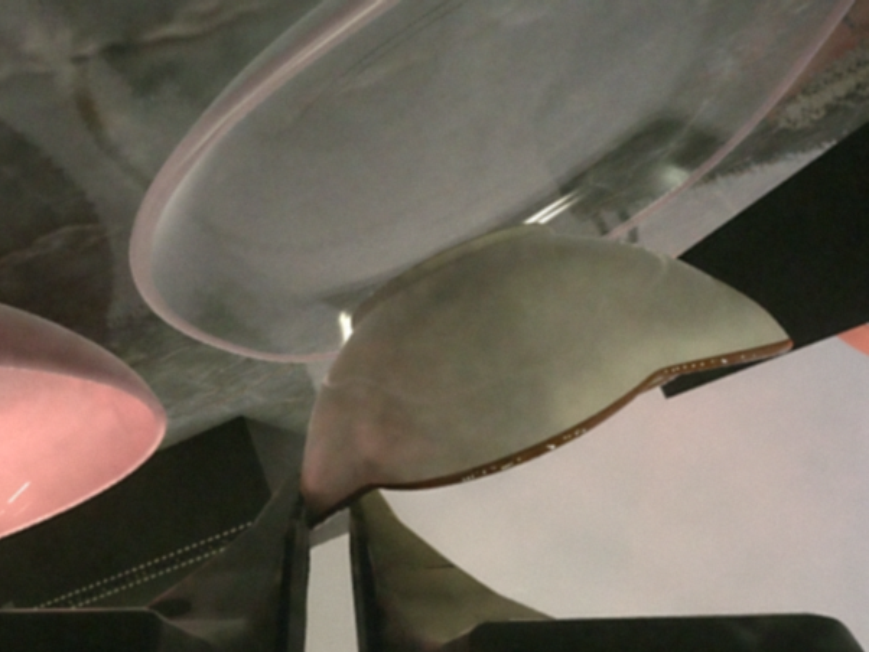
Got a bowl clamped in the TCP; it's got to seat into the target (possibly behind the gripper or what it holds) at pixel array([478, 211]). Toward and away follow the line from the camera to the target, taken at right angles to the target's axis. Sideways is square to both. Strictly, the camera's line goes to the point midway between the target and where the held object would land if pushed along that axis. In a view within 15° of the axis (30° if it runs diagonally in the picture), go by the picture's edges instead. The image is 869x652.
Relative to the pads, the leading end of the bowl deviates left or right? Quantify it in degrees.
left, 20°

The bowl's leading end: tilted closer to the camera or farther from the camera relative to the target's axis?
closer

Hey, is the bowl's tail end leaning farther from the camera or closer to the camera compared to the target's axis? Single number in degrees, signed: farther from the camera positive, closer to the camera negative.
4

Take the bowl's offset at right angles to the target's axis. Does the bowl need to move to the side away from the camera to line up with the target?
No

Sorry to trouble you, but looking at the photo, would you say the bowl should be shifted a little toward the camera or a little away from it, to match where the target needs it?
toward

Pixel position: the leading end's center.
[447, 282]

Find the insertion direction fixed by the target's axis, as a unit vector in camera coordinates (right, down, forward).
[-0.35, -0.92, 0.20]

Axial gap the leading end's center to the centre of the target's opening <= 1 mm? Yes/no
no

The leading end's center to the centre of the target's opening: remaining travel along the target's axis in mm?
9.7 mm

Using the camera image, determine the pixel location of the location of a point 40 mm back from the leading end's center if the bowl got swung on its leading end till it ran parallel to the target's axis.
[517, 437]

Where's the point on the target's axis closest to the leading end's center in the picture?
[496, 248]

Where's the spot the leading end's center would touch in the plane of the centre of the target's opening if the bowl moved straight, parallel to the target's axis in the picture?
[431, 246]
